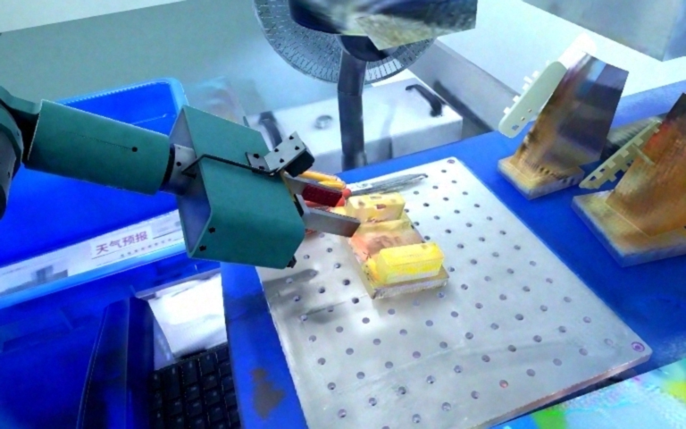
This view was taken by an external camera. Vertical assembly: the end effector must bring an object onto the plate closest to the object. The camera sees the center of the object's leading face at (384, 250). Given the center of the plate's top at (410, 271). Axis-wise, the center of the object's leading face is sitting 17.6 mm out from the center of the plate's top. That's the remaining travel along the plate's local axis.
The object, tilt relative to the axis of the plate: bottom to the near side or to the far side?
near side
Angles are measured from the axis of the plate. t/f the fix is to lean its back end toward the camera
true
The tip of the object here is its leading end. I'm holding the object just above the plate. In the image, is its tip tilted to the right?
No
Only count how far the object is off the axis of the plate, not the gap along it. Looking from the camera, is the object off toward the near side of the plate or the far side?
Far side
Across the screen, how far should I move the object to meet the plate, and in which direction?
24 mm to the right
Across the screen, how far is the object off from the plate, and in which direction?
24 mm to the left
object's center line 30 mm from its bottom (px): (391, 225)
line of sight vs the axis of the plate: 44°
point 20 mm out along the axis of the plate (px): (410, 255)
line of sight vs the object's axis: 49°
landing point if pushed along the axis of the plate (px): (384, 263)
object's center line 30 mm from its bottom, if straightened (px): (383, 225)
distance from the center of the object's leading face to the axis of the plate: 26 mm
